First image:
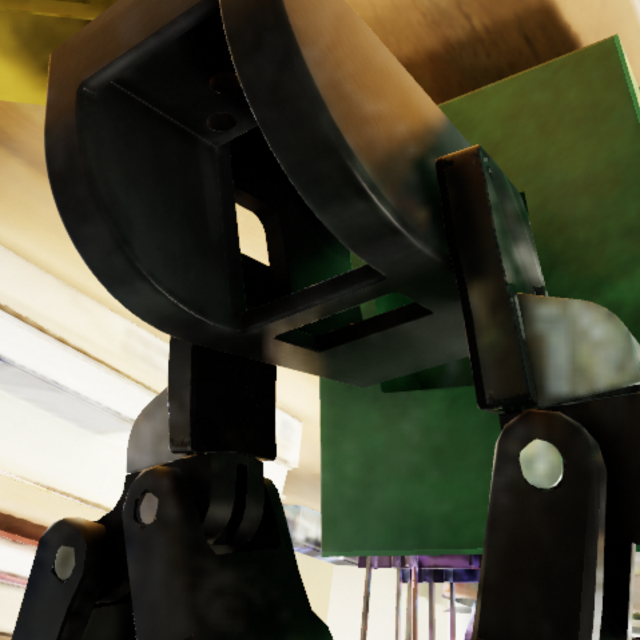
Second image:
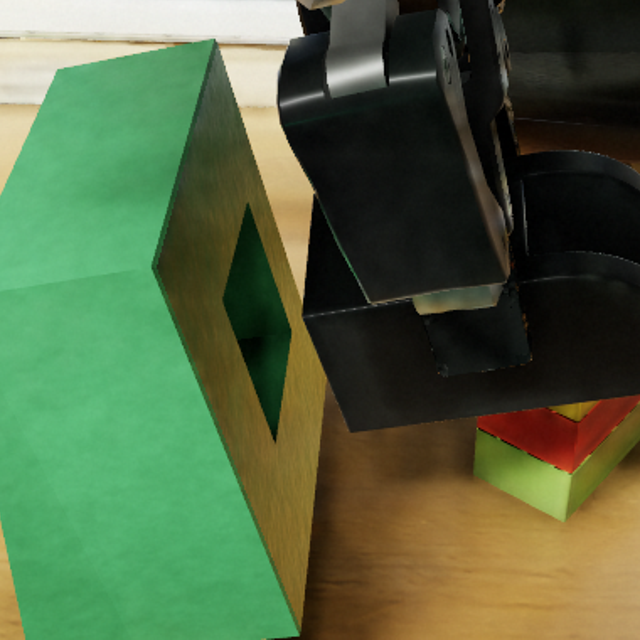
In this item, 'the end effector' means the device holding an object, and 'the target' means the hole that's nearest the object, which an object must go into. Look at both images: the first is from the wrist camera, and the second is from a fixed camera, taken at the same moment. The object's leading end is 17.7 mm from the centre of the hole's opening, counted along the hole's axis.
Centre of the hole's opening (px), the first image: [452, 296]
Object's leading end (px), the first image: [422, 274]
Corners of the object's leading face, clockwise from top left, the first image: [328, 229], [479, 153], [547, 331], [361, 400]
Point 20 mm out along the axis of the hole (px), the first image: [415, 272]
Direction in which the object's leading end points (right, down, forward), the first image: [0.54, 0.38, 0.75]
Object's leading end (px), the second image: [329, 309]
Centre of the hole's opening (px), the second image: [260, 317]
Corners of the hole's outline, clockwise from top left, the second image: [244, 191], [292, 331], [276, 447], [222, 301]
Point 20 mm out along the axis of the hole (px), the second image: [338, 306]
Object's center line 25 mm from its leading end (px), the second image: [429, 296]
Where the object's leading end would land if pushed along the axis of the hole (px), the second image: [260, 320]
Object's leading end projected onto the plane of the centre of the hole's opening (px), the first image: [455, 295]

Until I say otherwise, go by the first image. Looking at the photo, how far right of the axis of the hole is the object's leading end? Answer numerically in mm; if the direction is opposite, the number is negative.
0.6

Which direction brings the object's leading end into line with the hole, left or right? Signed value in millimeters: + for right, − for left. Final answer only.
-0.6

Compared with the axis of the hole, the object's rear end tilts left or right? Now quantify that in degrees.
1 degree right

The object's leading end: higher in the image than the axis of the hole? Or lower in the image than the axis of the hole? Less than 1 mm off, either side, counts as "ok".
ok

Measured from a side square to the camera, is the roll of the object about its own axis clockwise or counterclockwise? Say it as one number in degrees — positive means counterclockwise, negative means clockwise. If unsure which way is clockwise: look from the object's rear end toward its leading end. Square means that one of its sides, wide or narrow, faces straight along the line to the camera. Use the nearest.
-36

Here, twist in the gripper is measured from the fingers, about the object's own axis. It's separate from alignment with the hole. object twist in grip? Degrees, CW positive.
-9°

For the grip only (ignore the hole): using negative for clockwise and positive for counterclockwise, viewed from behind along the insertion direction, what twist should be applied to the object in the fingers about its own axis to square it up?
-9°

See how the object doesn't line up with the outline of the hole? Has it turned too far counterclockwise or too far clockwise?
counterclockwise

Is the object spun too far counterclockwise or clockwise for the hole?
Counterclockwise

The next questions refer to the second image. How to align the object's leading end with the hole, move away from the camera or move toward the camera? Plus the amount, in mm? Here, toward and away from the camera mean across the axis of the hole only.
0.4 mm away
